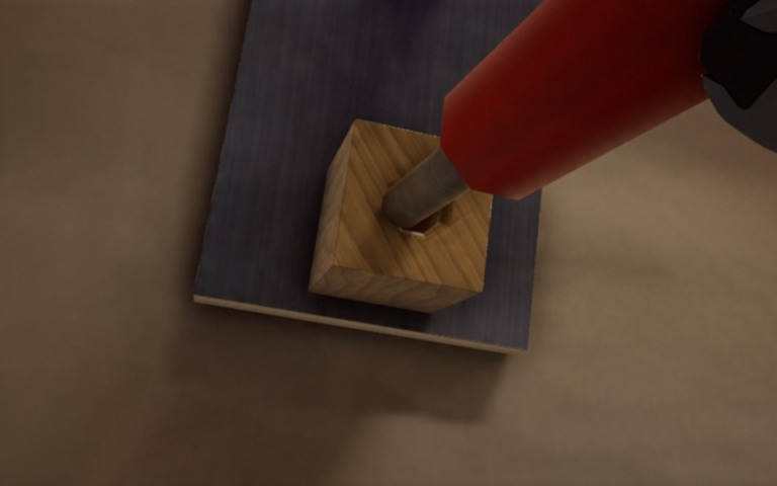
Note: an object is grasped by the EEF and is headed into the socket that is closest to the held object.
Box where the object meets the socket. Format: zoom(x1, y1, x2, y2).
zoom(280, 100, 480, 300)
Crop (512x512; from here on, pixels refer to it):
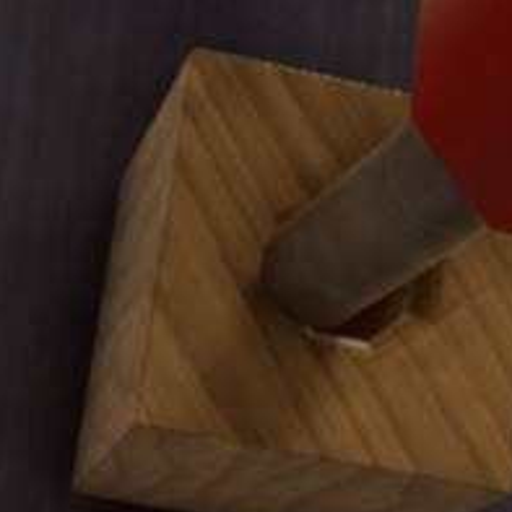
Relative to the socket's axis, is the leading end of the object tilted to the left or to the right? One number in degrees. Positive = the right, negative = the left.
-5.5
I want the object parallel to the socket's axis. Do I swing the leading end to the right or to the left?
right
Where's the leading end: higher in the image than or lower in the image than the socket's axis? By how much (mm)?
1.0 mm lower
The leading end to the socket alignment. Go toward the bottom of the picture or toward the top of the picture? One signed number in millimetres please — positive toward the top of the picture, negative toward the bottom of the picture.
1.0
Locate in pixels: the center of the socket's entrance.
(355, 268)
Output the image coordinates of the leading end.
(311, 274)
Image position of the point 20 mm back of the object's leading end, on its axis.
(416, 198)
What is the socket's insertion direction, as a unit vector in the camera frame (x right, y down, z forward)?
[-0.23, 0.21, 0.95]
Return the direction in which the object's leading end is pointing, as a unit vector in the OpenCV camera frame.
[-0.33, 0.21, 0.92]
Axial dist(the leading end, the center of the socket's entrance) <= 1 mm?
yes
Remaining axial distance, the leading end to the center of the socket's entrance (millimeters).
1.0 mm
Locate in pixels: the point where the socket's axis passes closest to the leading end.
(359, 265)
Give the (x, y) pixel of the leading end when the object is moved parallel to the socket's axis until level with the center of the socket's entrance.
(308, 278)
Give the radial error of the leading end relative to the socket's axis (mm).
3.8
